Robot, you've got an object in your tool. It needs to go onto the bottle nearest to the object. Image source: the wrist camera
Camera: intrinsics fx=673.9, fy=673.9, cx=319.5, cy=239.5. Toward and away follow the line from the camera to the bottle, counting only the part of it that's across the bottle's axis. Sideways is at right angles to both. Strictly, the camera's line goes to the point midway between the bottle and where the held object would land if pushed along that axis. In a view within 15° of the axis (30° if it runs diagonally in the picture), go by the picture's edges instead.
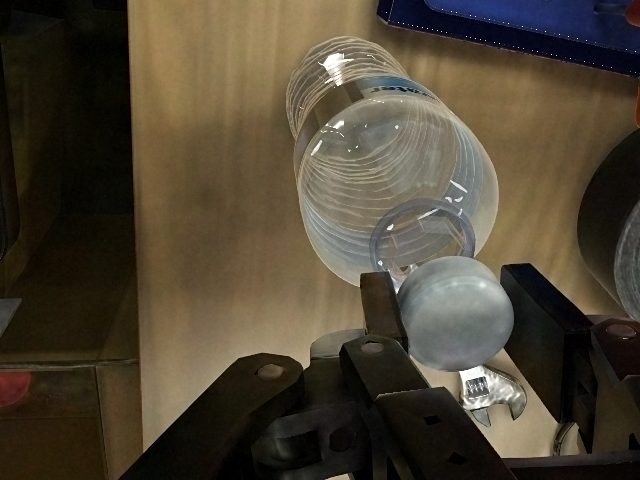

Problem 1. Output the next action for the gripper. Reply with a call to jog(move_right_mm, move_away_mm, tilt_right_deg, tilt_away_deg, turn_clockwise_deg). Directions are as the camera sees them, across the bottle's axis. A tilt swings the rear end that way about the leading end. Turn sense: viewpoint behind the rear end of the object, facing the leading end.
jog(0.3, -2.7, 2, -2, 0)

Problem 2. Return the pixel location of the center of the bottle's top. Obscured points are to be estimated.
[430, 263]

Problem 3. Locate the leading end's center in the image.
[447, 303]

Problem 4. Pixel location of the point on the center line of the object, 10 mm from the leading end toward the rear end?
[457, 327]

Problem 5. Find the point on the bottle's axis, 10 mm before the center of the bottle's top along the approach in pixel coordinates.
[439, 282]

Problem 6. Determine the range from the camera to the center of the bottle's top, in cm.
18.0 cm

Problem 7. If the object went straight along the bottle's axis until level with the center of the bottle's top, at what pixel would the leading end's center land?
[433, 272]

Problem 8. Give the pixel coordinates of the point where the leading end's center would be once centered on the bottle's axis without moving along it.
[445, 294]
